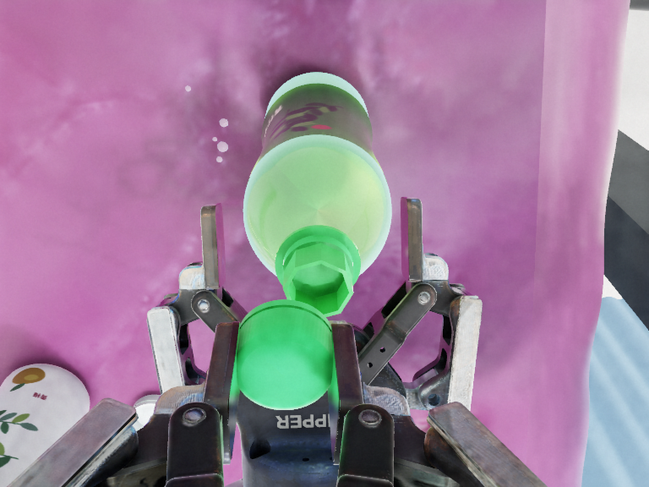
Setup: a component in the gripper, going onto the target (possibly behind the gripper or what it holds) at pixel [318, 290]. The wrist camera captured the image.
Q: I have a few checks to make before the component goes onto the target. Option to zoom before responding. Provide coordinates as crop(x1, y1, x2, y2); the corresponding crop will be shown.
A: crop(190, 180, 420, 410)
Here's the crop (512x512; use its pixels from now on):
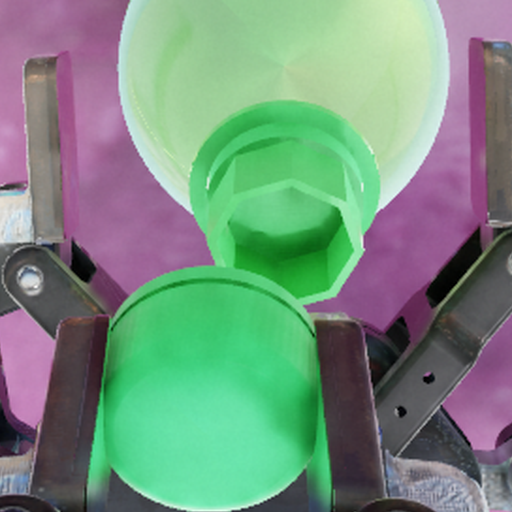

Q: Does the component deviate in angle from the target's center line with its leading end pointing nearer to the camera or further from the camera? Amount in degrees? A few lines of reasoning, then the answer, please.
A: Leading end at (213, 354)
10 mm back along its center line: (210, 402)
If it were straight, that would be at (209, 400)
The difference has a component of 1.3 px further from the camera
At about 6.06 px/mm, that's 1.3 / 6.06 = 0.2 mm
Its rear end leans asin(0.2 / 10) = 1° that way, so its leading end points nearer to the camera
Answer: 1 degree nearer

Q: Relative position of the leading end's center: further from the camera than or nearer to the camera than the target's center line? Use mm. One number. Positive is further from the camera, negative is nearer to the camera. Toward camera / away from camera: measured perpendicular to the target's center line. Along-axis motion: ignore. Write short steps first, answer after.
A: Leading end at (213, 354), target at (285, 246)
Gap along the axis ≈ 28.7 mm
Pushed straight on, it lands at (220, 242)
Its miss has a component of 2.2 px nearer to the camera
Scale that way ≈ 5.44 px/mm
Offset = 2.2 / 5.44 = 0.4 mm
Answer: -0.4

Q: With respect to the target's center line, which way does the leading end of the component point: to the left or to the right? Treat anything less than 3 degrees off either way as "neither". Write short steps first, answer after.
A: Leading end at (213, 354)
10 mm back along its center line: (210, 402)
If it were straight, that would be at (209, 400)
The difference has a component of 0.1 px to the right
At about 7.64 px/mm, that's 0.1 / 7.64 = 0.0 mm
Its rear end leans asin(0.0 / 10) = 0° that way
Answer: neither

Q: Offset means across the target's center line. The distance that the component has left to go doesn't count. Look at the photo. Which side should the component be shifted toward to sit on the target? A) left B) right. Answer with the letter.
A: B

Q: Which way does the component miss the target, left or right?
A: left
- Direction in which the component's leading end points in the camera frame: [-0.02, -0.49, 0.87]
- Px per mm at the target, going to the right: 6.4
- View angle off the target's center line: 32 degrees
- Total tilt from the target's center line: 1 degree
